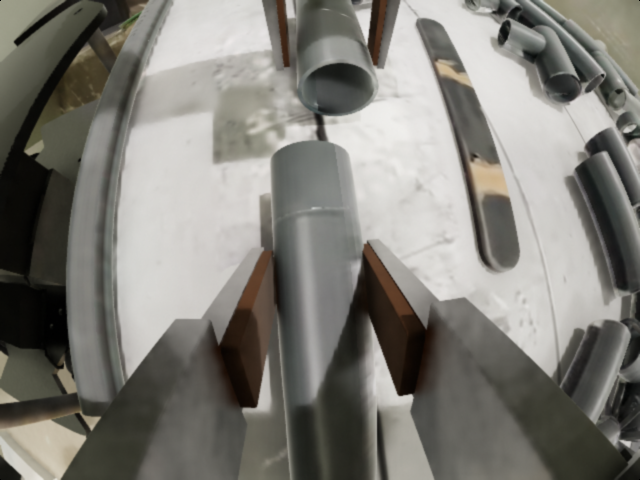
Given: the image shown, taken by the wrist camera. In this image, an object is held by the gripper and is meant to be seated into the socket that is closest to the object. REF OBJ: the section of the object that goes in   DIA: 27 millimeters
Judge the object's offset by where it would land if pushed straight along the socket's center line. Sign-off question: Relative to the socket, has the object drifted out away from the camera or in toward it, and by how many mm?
In toward the camera, 1.1 mm
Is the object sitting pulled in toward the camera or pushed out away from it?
Pulled in toward the camera, 1.1 mm.
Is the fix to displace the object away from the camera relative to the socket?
Yes
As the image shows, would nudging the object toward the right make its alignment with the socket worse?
No
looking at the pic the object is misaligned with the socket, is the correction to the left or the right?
to the right
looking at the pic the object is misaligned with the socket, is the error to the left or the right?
to the left
